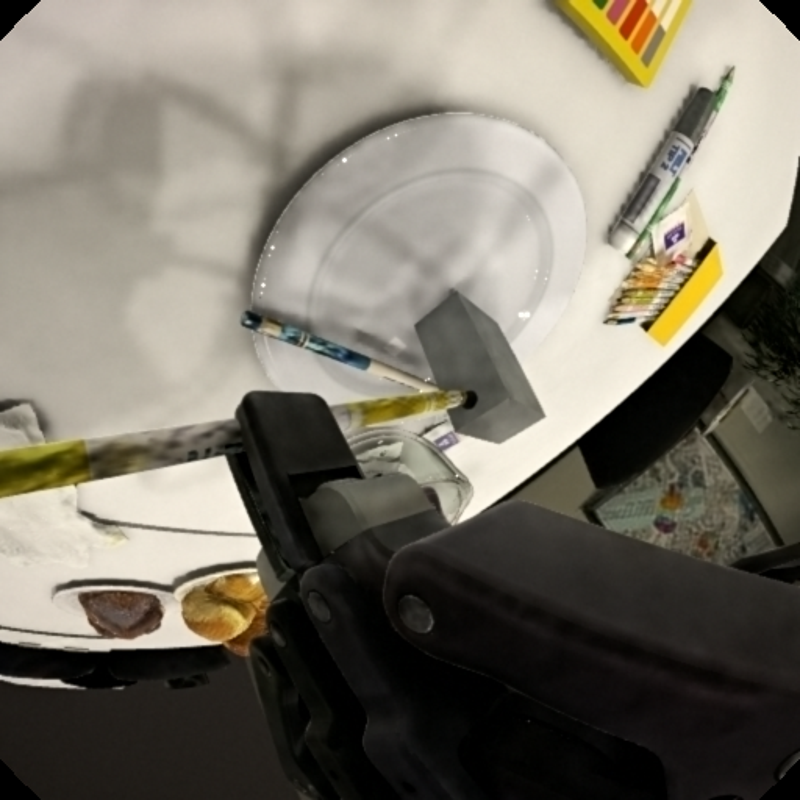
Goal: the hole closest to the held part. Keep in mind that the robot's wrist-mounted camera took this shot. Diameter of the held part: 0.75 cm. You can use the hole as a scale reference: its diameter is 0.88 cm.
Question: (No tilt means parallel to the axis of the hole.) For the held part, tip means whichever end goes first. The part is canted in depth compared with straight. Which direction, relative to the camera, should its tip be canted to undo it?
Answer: Toward the camera
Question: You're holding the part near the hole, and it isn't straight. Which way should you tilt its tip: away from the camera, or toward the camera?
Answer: toward
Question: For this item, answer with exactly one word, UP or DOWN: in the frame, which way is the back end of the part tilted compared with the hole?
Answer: DOWN
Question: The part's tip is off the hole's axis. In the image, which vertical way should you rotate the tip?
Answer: Down
